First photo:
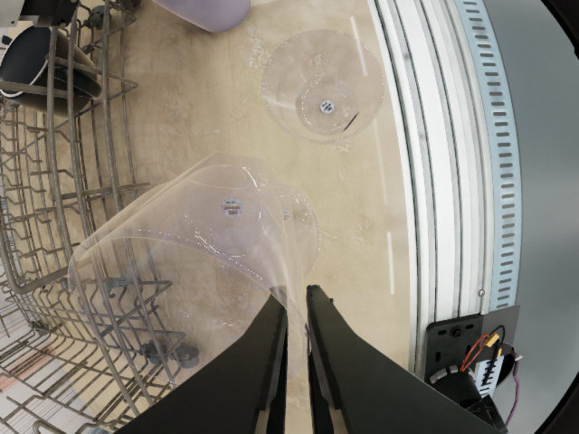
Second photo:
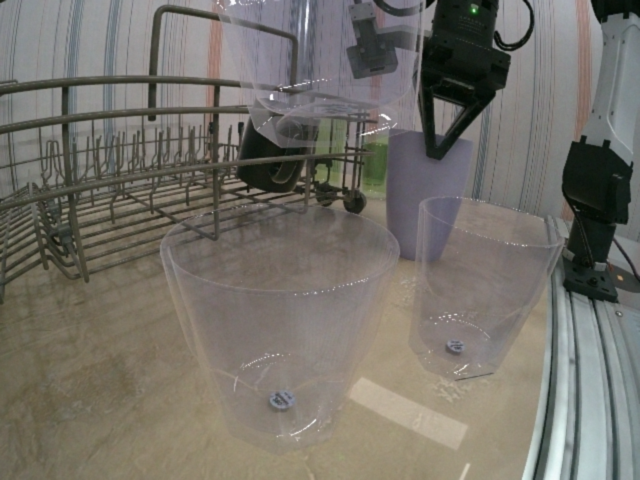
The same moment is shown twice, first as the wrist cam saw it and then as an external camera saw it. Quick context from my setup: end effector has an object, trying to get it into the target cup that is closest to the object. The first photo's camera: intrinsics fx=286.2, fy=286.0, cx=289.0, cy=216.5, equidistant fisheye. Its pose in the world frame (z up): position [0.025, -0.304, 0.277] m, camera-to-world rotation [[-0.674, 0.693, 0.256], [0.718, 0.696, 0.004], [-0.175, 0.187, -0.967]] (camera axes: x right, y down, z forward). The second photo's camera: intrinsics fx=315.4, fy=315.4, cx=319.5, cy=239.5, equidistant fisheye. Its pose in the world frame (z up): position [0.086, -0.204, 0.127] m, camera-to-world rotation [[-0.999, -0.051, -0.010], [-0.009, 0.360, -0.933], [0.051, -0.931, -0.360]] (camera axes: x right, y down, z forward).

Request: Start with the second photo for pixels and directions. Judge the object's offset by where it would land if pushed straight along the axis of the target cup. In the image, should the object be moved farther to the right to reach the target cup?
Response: No
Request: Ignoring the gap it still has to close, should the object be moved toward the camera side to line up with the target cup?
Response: Yes
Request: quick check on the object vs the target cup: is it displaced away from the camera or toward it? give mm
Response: away from the camera, 23.0 mm
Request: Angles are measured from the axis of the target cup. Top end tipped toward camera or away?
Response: toward
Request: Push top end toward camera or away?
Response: away
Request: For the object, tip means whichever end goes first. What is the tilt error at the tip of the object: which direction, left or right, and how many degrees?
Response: Right, 10°
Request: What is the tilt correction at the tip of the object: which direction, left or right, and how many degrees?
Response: Left, 10°
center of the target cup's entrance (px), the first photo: (261, 238)
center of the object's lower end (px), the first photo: (233, 205)
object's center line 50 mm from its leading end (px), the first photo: (208, 262)
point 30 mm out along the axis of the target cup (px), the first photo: (248, 251)
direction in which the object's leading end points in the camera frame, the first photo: [0.04, -0.51, 0.86]
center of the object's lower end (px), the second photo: (337, 117)
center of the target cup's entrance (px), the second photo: (279, 232)
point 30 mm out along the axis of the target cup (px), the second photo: (281, 145)
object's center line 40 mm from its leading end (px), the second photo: (326, 16)
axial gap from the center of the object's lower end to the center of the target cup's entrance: 40.5 mm
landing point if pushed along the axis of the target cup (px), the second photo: (331, 215)
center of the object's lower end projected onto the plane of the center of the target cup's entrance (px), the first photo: (254, 196)
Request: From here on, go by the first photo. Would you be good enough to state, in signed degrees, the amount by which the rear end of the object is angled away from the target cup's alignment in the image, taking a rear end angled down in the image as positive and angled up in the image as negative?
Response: +20°
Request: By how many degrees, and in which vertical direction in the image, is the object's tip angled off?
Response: 20° up
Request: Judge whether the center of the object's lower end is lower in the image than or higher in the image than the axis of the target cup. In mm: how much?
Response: higher, 29.6 mm
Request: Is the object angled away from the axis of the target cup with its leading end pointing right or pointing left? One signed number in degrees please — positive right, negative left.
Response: -7
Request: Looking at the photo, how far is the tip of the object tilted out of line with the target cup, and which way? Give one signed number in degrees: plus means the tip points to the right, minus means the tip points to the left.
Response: -7°
